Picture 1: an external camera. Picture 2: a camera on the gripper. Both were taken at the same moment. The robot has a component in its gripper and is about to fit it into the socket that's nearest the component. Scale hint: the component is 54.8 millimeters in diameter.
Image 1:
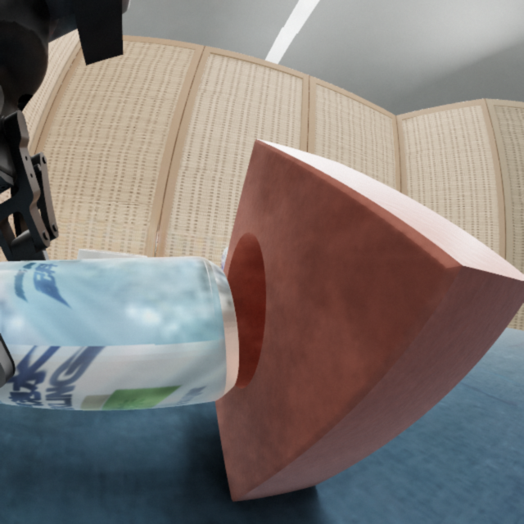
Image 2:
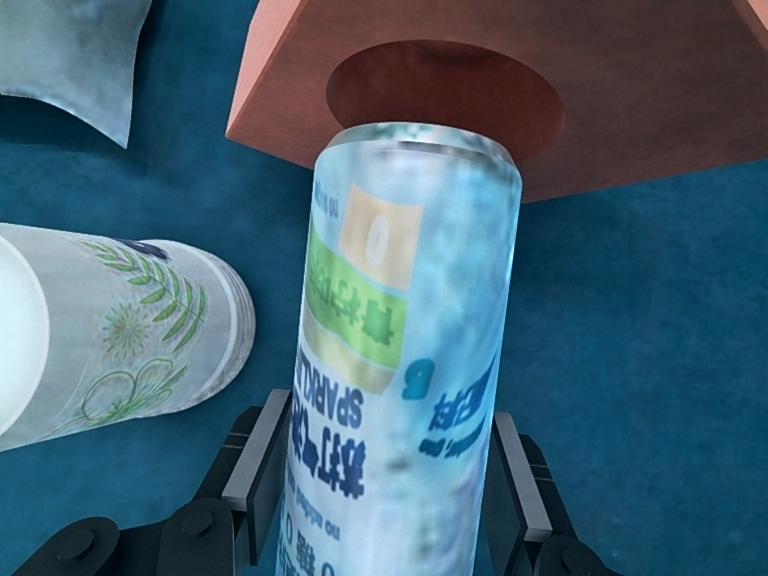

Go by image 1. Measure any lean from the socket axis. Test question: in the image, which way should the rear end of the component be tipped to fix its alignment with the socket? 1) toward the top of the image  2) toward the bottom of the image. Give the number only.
1
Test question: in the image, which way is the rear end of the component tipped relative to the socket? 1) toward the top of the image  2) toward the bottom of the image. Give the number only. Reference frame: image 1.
2
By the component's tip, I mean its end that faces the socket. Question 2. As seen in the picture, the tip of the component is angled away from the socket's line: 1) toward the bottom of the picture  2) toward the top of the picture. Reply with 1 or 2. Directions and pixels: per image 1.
2
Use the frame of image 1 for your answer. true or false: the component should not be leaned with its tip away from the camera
true
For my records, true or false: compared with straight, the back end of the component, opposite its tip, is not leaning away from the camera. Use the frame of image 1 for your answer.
True
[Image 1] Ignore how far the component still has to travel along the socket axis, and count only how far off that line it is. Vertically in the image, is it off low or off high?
Low
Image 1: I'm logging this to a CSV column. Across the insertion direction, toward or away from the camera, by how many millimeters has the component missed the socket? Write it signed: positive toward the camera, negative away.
-5.1
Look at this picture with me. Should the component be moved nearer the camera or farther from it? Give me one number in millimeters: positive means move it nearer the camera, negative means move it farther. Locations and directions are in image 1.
+5.1 mm
